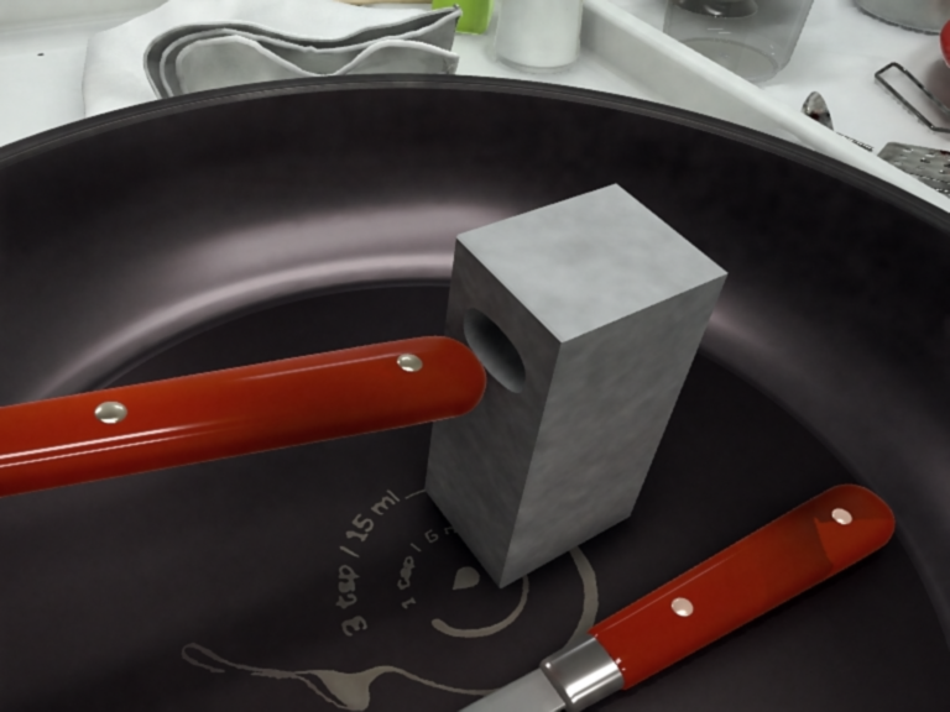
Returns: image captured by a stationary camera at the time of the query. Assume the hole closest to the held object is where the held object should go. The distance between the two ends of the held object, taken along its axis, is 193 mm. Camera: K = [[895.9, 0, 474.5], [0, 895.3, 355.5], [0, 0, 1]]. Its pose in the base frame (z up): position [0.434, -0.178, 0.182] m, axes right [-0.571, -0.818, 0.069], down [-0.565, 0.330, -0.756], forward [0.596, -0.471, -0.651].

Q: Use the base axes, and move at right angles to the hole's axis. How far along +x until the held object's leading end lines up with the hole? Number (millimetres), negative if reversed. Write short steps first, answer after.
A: Move down in the image ≈ -2.3 mm, along [-0.74, 0.00, -0.67]
Move farther from the camera ≈ -3.1 mm, along [0.67, 0.00, -0.74]
x: -2.3 × -0.74 + -3.1 × 0.67 = -0.4 mm
=> -0.4
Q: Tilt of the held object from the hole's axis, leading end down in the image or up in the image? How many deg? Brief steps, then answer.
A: Leading end at (479, 368)
50 mm back along its center line: (218, 419)
If it were straight, that would be at (231, 471)
The difference has a component of 52.9 px up in the image
At about 6.09 px/mm, that's 52.9 / 6.09 = 8.7 mm
Its back end leans asin(8.7 / 50) = 10° that way, so its leading end points down in the image
=> Down, 10°
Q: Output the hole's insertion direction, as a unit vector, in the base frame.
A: [0.00, -1.00, 0.00]
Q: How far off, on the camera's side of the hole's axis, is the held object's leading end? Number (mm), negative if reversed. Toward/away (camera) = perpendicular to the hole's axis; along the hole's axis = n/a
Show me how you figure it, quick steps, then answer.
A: Leading end at (479, 368), hole at (493, 349)
Gap along the axis ≈ 2.6 mm
Pushed straight in, it lands at (490, 364)
Its miss has a component of 7.8 px farther from the camera
Scale that way ≈ 2.55 px/mm
Offset = 7.8 / 2.55 = 3.1 mm
=> -3.1
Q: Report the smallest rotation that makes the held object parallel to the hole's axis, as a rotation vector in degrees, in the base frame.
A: [-8, 0, 6]
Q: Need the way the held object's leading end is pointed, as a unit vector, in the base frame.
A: [-0.11, -0.98, -0.14]
